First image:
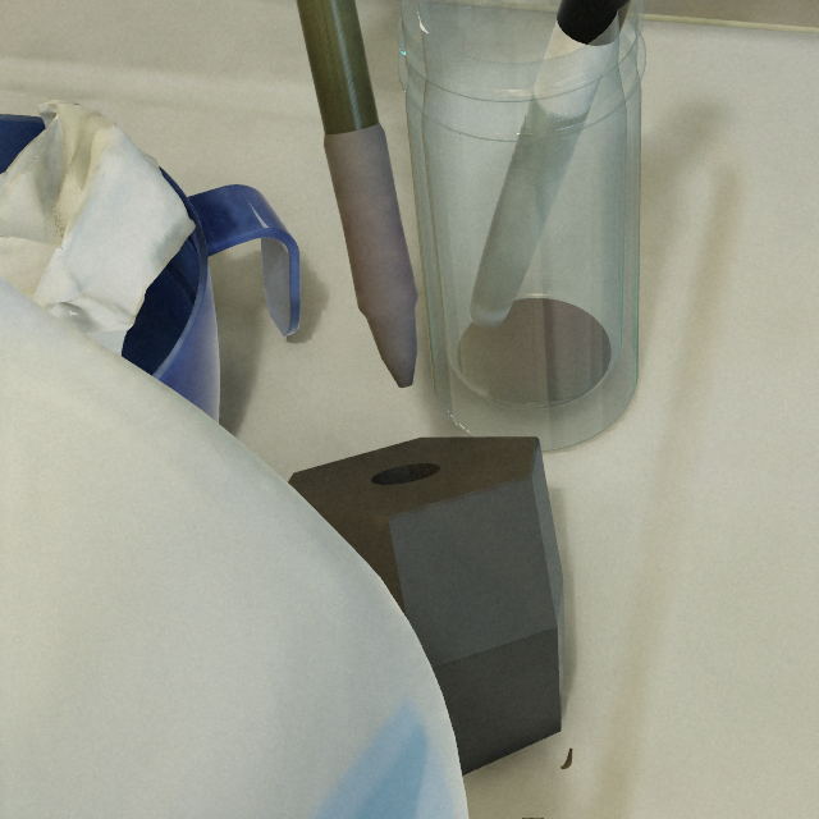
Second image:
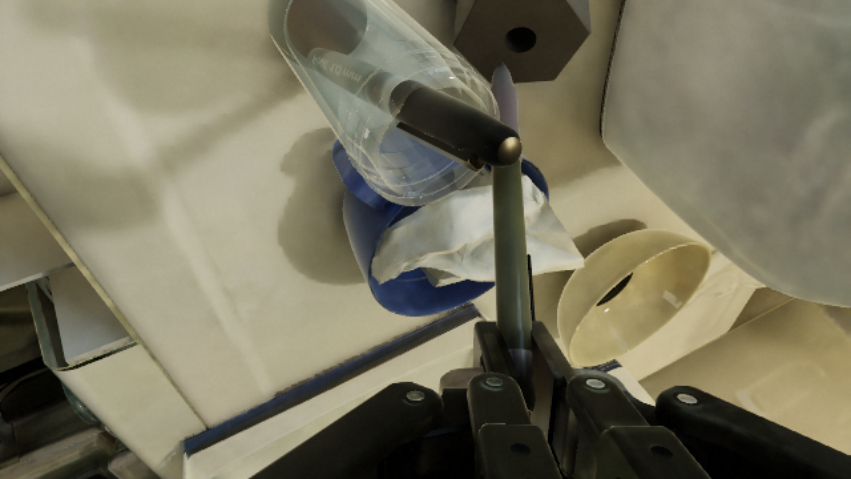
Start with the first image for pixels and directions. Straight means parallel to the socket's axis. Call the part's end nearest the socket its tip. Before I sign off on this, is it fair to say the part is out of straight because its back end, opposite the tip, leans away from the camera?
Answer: No

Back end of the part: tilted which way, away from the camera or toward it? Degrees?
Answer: Toward the camera, 3°

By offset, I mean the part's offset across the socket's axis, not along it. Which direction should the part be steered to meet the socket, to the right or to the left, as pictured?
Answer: It should be steered to the left.

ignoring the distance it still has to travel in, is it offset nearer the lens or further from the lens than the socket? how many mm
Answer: further from the lens, 6.8 mm
